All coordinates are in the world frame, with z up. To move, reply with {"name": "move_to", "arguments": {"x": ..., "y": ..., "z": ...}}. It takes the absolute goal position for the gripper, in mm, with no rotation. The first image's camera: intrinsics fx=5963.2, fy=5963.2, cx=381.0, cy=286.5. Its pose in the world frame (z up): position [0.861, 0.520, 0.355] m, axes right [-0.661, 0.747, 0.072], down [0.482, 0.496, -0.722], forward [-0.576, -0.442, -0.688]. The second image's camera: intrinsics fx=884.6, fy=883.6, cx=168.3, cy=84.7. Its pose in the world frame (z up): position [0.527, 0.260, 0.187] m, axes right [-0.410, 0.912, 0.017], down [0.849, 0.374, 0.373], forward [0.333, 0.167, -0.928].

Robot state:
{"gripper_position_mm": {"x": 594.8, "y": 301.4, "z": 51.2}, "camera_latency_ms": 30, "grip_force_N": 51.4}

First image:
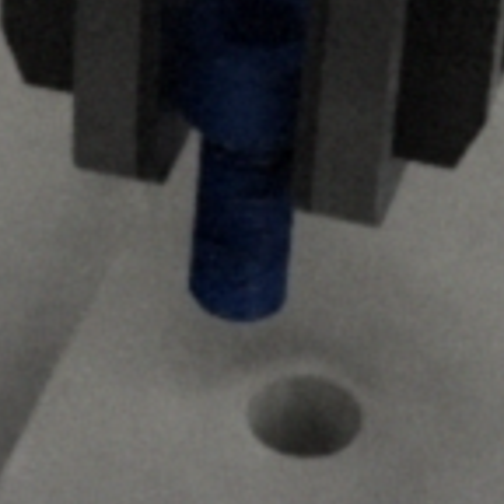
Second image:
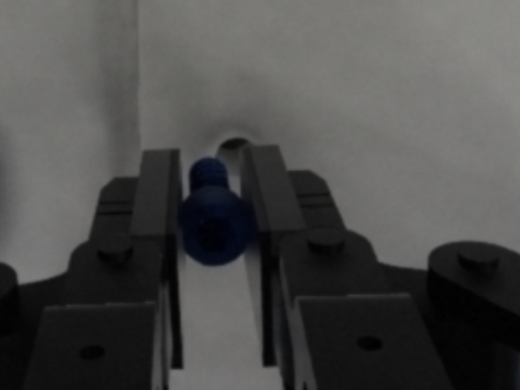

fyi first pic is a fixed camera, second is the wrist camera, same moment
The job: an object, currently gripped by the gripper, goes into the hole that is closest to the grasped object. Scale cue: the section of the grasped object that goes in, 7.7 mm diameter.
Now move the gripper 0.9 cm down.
{"name": "move_to", "arguments": {"x": 594.8, "y": 301.4, "z": 42.2}}
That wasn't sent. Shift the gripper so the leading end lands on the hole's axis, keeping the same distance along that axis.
{"name": "move_to", "arguments": {"x": 593.3, "y": 308.1, "z": 51.2}}
